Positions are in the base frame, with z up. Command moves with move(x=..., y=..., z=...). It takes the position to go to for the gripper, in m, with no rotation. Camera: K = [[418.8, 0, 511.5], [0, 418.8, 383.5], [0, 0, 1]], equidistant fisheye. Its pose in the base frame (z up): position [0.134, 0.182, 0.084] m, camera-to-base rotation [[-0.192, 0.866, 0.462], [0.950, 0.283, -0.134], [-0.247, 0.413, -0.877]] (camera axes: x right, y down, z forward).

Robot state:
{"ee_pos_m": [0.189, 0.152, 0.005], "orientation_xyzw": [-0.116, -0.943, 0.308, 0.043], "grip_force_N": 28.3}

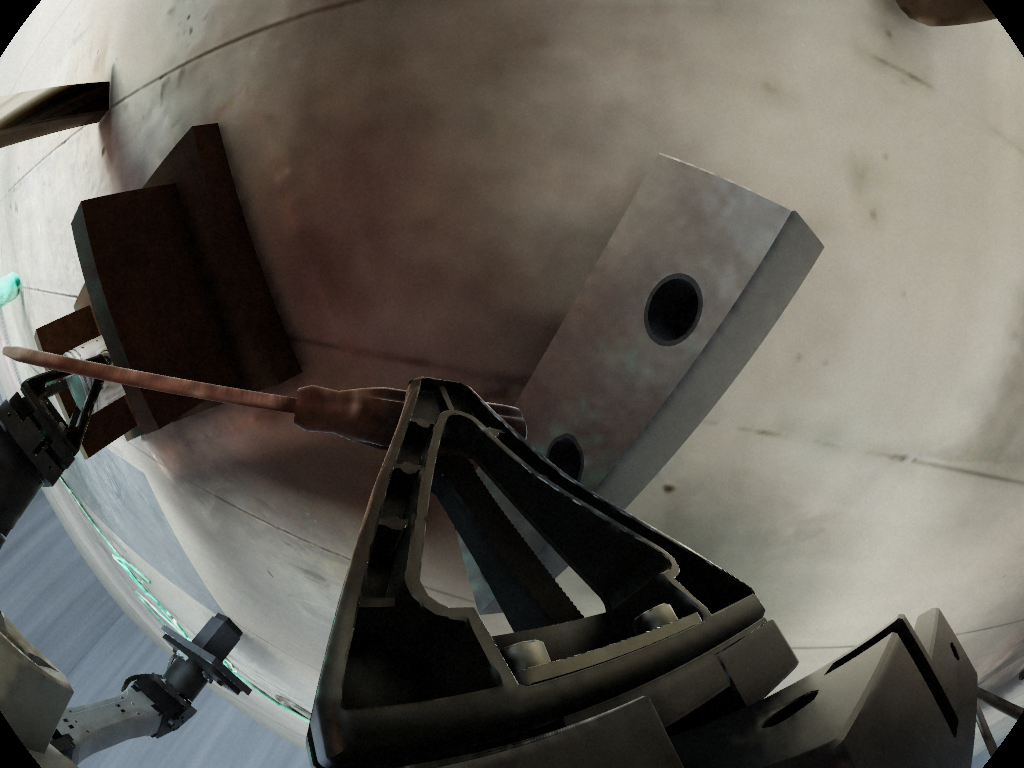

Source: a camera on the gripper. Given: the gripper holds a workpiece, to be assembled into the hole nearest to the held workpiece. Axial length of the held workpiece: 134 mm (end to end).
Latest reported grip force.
28.3 N
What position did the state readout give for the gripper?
[0.189, 0.152, 0.005]
